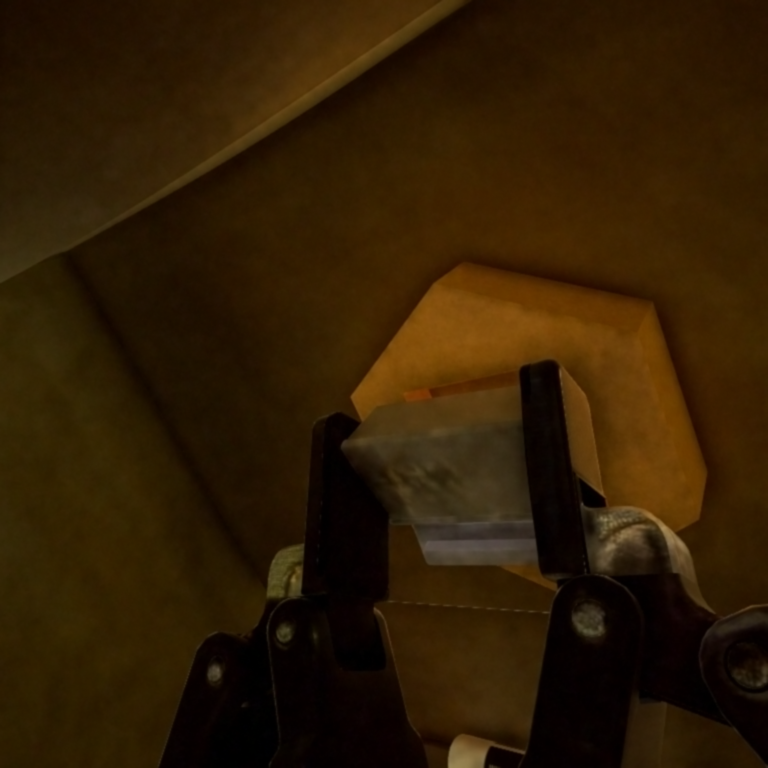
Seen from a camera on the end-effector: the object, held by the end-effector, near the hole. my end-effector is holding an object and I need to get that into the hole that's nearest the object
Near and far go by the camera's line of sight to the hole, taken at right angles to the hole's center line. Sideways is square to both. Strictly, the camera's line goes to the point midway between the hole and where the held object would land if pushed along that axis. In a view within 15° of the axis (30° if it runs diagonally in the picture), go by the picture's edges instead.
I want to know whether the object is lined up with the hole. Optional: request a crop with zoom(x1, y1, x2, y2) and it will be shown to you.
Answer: zoom(308, 230, 768, 690)
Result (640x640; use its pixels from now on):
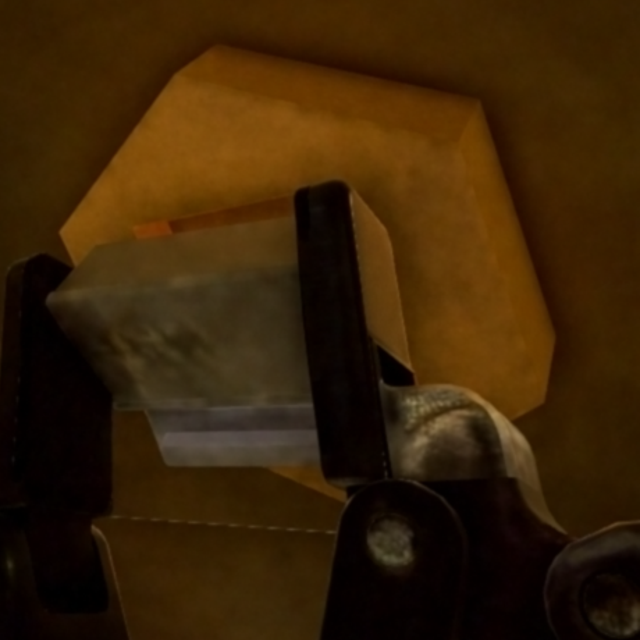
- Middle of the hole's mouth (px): [270, 308]
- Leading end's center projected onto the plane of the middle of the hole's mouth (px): [278, 286]
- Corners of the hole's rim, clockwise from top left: [131, 226], [343, 181], [424, 399], [213, 407]
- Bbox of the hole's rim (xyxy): [131, 181, 424, 407]
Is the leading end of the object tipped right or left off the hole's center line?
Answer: Left
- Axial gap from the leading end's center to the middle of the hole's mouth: 1.7 cm
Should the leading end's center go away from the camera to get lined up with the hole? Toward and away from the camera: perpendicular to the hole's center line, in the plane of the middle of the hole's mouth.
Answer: Yes
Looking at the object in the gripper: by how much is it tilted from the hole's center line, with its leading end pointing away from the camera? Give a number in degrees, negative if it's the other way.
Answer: 5
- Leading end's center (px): [244, 337]
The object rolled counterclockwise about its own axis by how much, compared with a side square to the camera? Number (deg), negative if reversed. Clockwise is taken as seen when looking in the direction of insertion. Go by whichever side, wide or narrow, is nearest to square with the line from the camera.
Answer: 36
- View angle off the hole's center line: 39°
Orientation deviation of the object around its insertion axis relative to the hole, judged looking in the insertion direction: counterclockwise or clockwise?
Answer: clockwise
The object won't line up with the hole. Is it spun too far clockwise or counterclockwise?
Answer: It's spun 6° too far clockwise.
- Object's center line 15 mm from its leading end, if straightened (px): [207, 391]
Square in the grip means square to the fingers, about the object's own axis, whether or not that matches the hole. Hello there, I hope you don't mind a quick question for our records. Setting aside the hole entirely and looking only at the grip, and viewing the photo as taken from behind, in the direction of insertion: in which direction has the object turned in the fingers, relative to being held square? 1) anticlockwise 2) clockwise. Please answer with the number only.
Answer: 2
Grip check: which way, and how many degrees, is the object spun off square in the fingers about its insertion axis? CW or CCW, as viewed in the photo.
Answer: CW 6°
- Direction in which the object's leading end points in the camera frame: [0.39, -0.43, 0.82]
